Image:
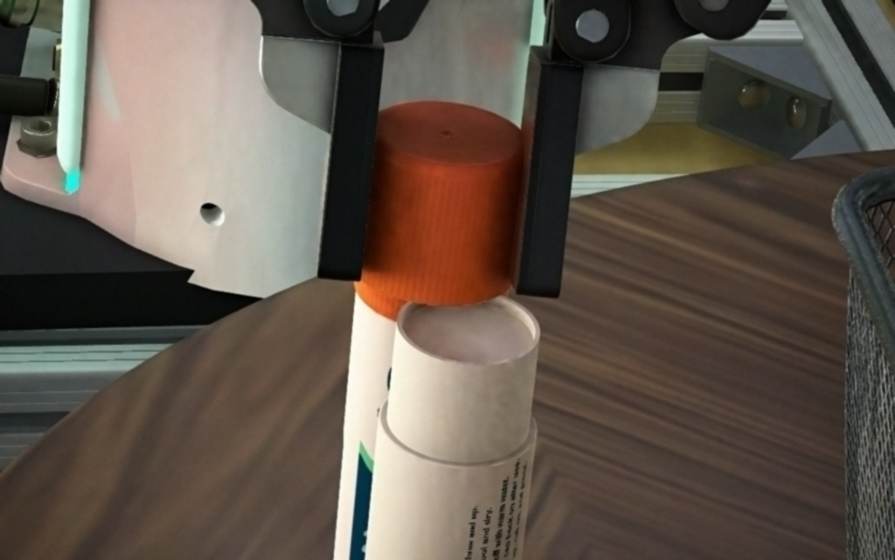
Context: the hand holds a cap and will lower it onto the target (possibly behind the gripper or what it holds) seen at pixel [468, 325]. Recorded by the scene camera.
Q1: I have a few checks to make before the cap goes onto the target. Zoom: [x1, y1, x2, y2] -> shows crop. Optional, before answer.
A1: [260, 30, 630, 400]
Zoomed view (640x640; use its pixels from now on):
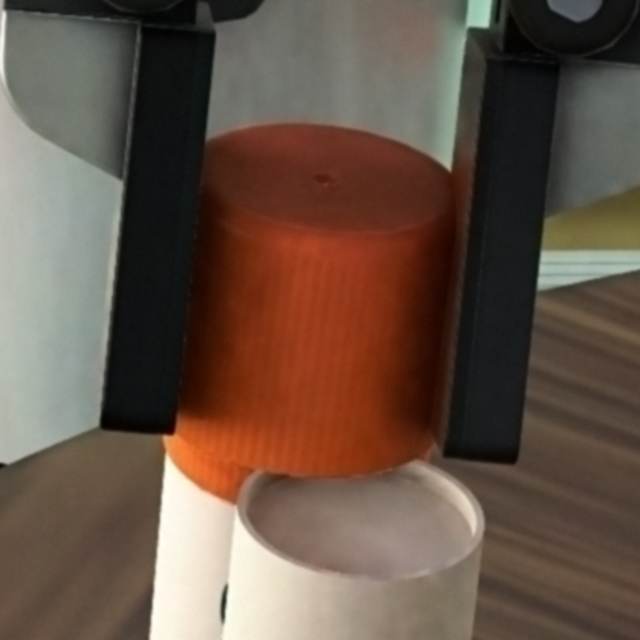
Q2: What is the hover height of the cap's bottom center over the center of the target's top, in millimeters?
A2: 10.2
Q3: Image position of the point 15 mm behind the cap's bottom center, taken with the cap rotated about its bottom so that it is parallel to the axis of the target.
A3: [309, 273]
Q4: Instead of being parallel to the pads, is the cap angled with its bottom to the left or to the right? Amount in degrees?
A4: 0.6 degrees left
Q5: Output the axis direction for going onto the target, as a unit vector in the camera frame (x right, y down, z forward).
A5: [-0.09, 0.86, 0.51]
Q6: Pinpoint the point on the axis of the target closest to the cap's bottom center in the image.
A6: [370, 420]
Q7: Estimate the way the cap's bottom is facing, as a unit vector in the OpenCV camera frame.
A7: [-0.12, 0.89, 0.45]
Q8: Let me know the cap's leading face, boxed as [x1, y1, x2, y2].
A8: [150, 345, 438, 479]
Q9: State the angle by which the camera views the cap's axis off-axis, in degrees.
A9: 63.6
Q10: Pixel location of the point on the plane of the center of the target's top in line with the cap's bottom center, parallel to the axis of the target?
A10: [285, 502]
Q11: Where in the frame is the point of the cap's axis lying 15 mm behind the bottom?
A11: [314, 269]
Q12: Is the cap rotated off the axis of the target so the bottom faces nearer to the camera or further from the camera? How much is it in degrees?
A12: 4.1 degrees nearer
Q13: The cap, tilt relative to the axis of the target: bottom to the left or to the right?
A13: Left
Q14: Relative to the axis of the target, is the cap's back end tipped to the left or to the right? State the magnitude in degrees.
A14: 1.5 degrees right
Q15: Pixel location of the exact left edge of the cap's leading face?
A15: [150, 392]
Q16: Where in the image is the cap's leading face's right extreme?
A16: [439, 430]
